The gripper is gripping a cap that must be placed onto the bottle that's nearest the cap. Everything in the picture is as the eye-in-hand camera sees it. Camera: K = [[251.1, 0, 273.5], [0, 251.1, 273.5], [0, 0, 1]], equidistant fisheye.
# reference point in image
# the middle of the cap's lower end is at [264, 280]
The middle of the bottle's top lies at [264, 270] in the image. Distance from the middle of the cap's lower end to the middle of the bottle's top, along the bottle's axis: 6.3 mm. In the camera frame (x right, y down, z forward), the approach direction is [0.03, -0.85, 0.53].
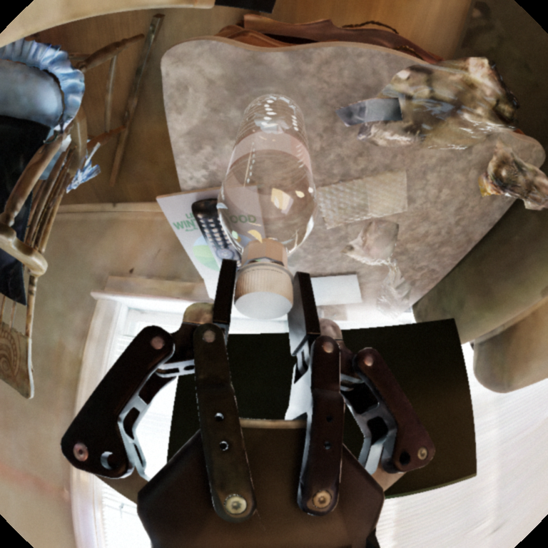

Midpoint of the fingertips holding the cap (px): [263, 278]
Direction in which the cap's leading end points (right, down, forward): [0.00, -0.79, 0.61]
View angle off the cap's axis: 54 deg
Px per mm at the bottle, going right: 1.9
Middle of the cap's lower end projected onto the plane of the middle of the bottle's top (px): [264, 270]
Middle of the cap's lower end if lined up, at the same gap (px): [263, 280]

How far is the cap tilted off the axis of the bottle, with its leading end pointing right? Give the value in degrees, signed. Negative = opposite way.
-1

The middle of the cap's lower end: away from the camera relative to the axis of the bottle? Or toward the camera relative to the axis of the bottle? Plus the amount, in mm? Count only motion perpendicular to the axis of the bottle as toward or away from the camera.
0.1 mm toward

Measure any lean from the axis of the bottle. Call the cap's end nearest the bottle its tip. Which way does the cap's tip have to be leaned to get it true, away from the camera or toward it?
Toward

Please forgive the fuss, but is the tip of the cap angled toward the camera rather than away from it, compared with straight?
No

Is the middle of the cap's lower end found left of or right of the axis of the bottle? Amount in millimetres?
0.3 mm right
